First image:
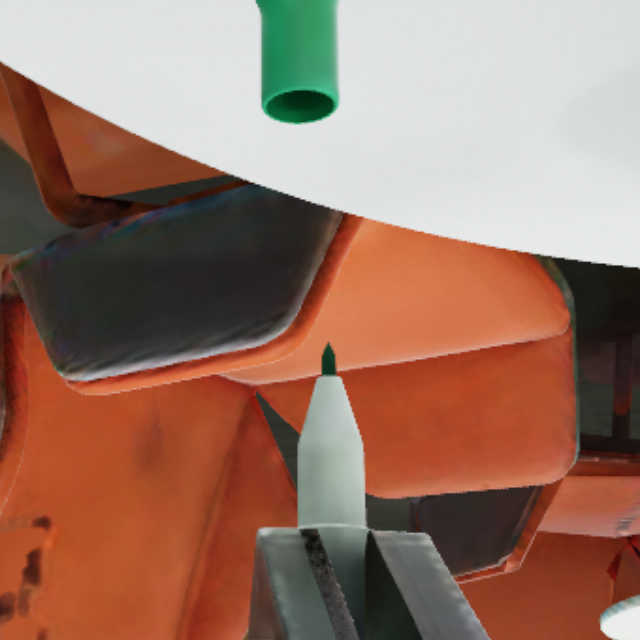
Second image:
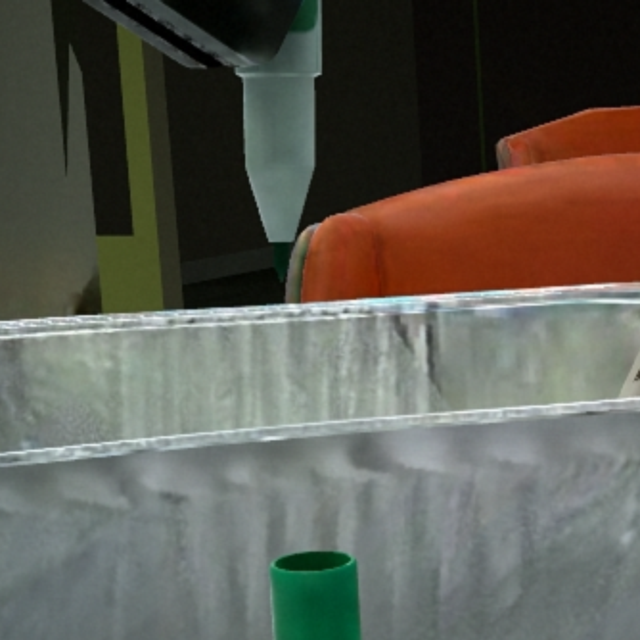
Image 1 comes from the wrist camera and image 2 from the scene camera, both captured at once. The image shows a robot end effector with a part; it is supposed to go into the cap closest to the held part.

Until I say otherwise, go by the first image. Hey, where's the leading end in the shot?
(328, 340)

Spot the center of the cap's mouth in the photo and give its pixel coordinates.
(300, 106)

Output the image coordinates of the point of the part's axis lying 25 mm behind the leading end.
(331, 532)

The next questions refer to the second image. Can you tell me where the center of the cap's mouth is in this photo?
(312, 561)

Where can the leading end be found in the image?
(281, 283)

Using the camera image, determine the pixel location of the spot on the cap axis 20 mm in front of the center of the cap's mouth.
(302, 400)

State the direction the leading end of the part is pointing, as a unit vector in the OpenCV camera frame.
[0.01, 0.99, 0.13]

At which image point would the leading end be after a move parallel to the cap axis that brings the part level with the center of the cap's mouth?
(299, 556)

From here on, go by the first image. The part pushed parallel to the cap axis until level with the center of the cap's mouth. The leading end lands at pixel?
(324, 106)

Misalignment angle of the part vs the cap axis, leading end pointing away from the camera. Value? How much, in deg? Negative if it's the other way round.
-3

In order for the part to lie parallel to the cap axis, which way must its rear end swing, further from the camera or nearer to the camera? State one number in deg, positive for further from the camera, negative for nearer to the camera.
-3

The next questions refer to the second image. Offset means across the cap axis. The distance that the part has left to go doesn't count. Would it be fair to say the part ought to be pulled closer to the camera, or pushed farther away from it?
pulled

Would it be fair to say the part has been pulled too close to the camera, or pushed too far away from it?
pushed

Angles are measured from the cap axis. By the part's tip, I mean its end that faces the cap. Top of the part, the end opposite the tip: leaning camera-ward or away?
Away

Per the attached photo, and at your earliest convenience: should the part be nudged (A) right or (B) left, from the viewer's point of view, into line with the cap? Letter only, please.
A

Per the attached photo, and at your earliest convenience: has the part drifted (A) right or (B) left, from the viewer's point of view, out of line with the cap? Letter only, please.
B
